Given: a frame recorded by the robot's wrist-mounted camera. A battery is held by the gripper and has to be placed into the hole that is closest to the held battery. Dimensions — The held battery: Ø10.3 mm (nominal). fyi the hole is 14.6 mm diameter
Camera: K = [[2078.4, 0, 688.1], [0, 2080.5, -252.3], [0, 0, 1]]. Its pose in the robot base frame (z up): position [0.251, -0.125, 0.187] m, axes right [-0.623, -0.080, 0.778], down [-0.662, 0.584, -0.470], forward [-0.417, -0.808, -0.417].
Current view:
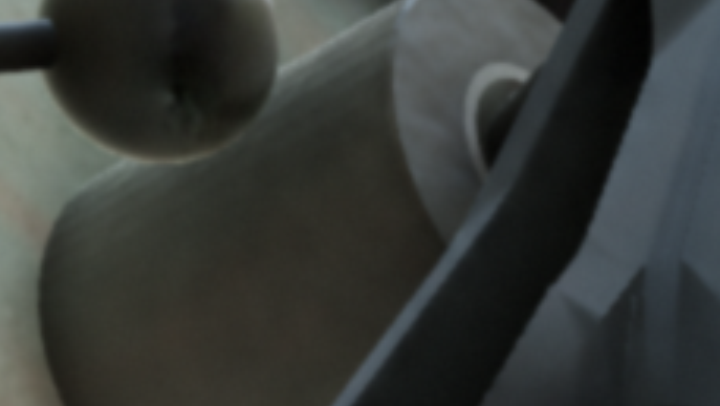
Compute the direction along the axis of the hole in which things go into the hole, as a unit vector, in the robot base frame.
[0.00, 0.00, -1.00]

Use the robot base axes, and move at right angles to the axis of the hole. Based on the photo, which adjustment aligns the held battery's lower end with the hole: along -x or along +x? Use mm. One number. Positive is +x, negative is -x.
-1.5

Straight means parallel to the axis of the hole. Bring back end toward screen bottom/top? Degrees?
Toward screen bottom, 13.7°

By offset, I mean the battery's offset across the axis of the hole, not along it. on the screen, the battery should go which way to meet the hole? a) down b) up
b

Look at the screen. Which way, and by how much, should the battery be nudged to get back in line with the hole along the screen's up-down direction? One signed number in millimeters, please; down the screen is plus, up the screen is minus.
-0.8 mm

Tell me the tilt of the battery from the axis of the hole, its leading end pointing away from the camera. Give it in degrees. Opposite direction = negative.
9.4

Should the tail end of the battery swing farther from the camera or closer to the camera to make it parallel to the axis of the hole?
farther

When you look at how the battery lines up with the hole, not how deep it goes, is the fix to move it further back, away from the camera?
Yes

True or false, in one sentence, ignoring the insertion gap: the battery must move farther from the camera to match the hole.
True, it must move farther from the camera.

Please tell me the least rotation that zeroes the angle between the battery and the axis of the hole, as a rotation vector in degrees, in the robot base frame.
[-1, -16, 0]

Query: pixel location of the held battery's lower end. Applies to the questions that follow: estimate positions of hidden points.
[523, 166]

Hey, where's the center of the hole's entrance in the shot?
[530, 152]

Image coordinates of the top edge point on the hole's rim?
[494, 79]

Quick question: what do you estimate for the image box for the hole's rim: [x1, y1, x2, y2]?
[475, 78, 582, 228]

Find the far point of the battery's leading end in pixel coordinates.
[556, 146]

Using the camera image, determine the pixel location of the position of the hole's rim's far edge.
[569, 132]

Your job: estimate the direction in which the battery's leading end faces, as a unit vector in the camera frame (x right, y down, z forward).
[-0.57, 0.64, 0.51]

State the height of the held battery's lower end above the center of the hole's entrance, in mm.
1.1 mm

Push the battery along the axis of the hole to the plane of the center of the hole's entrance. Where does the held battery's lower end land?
[514, 171]
